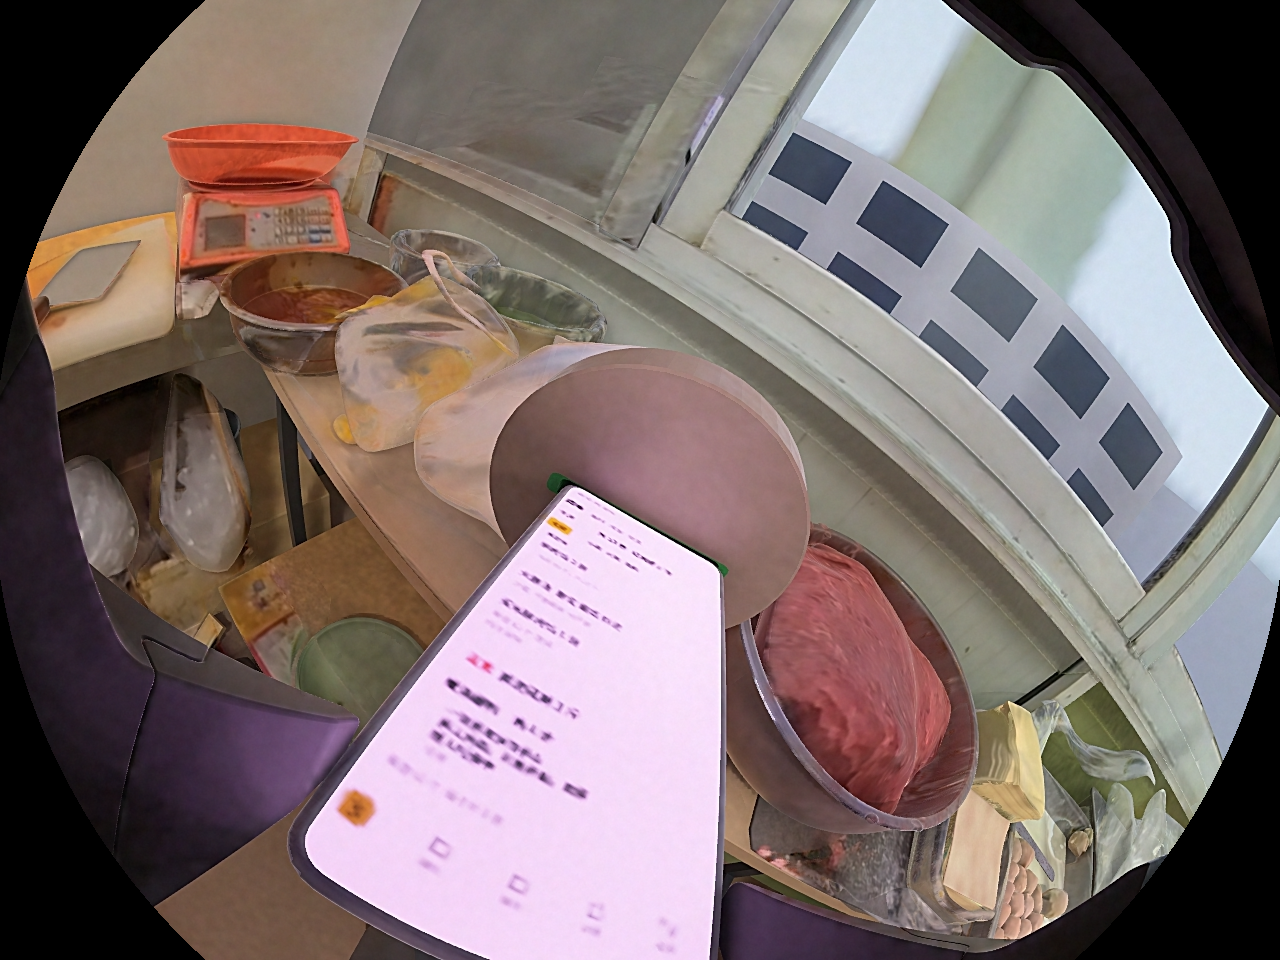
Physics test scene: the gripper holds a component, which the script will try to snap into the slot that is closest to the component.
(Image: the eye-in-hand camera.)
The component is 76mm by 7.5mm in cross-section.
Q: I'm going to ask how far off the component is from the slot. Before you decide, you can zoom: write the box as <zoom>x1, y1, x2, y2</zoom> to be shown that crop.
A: <zoom>230, 250, 940, 960</zoom>
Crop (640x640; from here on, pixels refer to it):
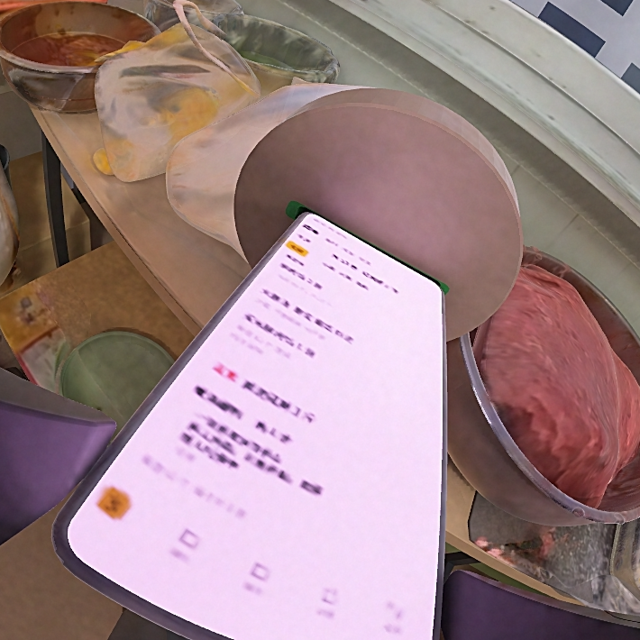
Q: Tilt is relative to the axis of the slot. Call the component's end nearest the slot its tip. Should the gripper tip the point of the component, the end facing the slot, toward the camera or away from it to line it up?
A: Toward the camera
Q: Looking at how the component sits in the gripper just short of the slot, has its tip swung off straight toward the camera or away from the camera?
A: Its tip has swung 13.2° away from the camera.
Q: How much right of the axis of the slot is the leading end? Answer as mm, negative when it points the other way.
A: +2.6
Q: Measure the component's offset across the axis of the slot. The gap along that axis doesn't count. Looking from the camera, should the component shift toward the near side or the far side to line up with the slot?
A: Far side
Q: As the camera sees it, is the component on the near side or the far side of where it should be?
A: the near side
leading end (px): [373, 253]
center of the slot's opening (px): [368, 251]
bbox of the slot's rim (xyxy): [293, 204, 442, 295]
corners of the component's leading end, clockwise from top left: [312, 210], [439, 283], [432, 293], [306, 221]
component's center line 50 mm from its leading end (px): [354, 313]
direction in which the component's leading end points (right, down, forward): [0.14, -0.32, 0.94]
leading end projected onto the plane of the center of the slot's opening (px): [374, 251]
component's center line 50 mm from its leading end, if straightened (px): [344, 333]
